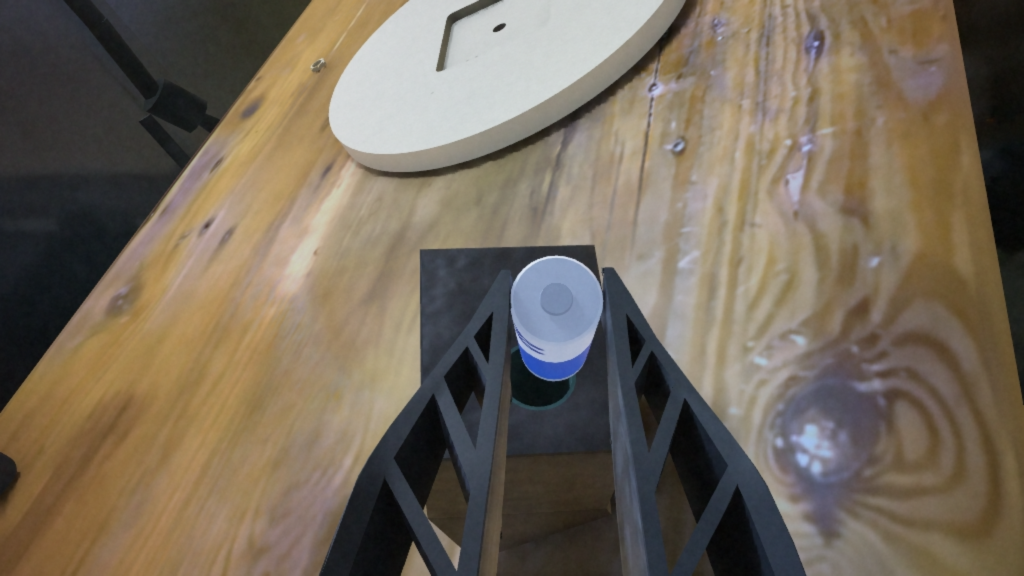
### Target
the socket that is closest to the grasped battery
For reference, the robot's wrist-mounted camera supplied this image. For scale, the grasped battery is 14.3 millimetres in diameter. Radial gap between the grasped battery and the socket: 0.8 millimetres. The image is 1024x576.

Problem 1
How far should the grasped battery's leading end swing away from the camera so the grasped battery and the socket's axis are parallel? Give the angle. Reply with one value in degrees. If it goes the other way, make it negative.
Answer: -23

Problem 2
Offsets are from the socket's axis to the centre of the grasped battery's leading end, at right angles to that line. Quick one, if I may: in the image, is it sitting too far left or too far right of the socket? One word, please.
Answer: right

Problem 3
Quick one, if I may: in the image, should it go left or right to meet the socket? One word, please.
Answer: left

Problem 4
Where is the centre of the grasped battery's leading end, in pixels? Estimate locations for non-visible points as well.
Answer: (553, 348)

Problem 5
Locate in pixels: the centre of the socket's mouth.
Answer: (536, 375)

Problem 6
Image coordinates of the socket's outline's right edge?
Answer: (571, 381)

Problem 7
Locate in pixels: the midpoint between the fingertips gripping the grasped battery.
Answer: (558, 295)

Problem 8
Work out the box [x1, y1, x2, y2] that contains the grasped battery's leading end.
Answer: [520, 315, 587, 381]

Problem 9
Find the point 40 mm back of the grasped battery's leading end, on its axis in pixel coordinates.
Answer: (555, 311)

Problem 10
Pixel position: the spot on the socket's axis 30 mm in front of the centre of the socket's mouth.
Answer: (548, 299)

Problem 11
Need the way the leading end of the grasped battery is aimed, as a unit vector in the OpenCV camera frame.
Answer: [0.05, 0.23, 0.97]

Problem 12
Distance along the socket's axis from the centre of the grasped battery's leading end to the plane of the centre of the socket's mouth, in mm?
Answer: 12.2 mm

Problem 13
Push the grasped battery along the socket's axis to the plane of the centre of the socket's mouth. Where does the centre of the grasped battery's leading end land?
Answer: (548, 376)
